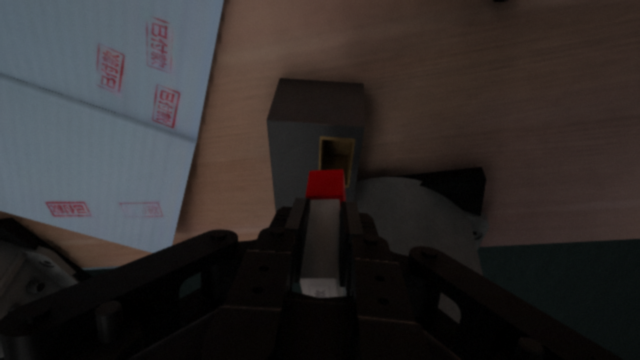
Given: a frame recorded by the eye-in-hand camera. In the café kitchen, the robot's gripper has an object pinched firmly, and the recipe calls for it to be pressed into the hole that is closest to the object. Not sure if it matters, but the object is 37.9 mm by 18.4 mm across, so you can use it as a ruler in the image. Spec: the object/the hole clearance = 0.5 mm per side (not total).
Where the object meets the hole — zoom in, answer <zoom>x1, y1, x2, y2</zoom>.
<zoom>200, 60, 480, 340</zoom>
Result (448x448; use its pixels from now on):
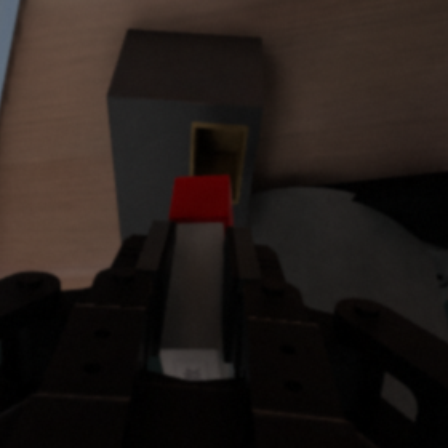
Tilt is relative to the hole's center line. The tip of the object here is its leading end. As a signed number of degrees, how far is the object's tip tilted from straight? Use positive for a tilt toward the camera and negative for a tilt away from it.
-6°
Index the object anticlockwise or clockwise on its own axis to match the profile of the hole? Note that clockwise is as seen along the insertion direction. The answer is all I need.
Clockwise
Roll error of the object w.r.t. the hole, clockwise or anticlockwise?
Anticlockwise
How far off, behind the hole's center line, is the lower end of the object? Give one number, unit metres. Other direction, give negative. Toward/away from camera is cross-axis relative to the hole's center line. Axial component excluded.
-0.0105
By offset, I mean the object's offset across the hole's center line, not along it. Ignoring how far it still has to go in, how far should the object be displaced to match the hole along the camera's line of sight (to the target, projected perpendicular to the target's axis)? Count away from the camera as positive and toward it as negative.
+10.5 mm
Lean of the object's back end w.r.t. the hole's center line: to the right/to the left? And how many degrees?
0 degrees
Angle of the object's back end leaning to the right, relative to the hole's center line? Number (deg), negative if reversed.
0
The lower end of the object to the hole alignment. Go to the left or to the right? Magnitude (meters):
0.0022 m right
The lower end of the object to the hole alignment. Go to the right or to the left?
Right
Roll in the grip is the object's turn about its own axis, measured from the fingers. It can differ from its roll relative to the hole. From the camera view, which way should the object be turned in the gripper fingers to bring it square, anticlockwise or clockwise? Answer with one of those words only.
clockwise
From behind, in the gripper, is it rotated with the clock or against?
against
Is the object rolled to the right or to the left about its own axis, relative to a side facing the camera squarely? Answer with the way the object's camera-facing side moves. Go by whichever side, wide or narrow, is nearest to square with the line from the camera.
Left
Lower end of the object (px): (207, 217)
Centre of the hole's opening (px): (216, 166)
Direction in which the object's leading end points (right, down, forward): [0.07, -0.63, 0.78]
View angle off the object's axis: 42 degrees
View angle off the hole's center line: 43 degrees
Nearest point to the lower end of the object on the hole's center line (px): (211, 237)
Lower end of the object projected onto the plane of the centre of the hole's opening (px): (212, 146)
